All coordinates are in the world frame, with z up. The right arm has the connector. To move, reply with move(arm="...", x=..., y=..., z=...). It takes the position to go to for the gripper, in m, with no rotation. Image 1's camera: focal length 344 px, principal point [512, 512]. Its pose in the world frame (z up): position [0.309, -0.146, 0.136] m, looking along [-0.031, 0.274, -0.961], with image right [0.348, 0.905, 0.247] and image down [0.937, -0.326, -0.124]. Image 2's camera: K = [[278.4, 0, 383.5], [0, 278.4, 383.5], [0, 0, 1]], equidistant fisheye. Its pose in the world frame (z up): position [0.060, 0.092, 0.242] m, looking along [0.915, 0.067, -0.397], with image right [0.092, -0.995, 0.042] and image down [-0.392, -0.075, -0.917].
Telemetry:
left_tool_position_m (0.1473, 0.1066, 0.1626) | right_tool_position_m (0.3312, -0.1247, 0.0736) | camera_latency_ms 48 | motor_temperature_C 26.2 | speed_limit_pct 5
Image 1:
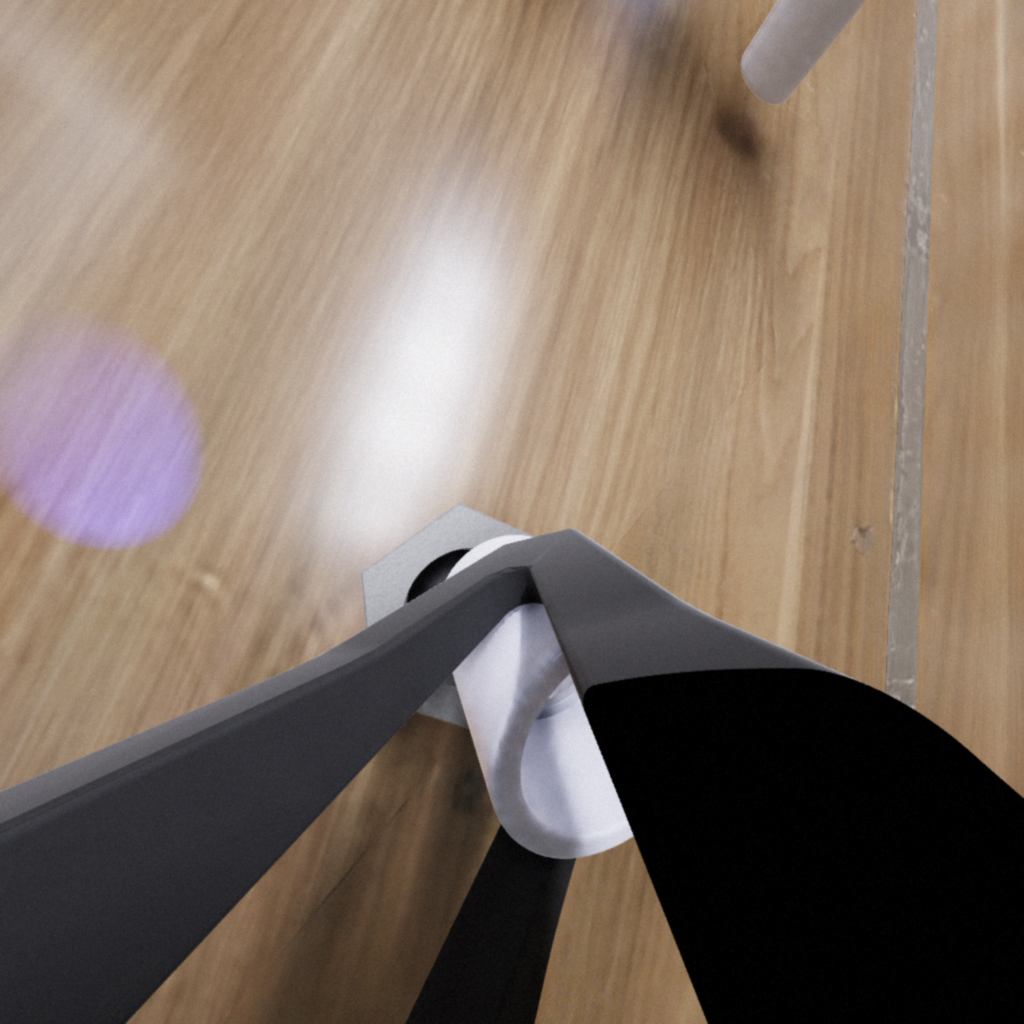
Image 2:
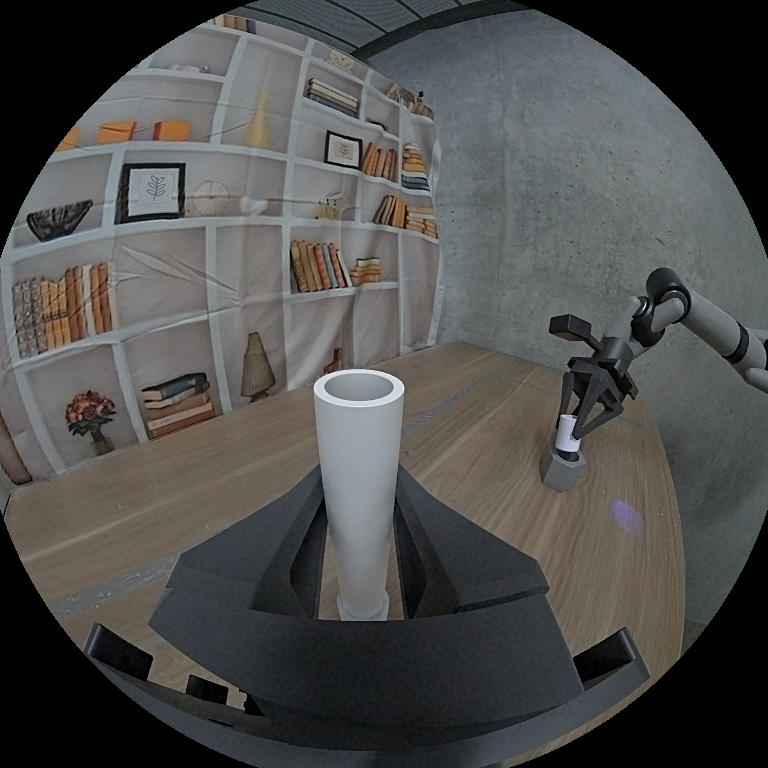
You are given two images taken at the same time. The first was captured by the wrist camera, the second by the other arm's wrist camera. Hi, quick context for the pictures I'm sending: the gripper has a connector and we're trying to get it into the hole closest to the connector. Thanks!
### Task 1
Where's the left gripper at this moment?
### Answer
(0.1473, 0.1066, 0.1626)
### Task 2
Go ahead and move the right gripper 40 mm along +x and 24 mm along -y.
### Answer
move(arm="right", x=0.3712, y=-0.1487, z=0.0736)
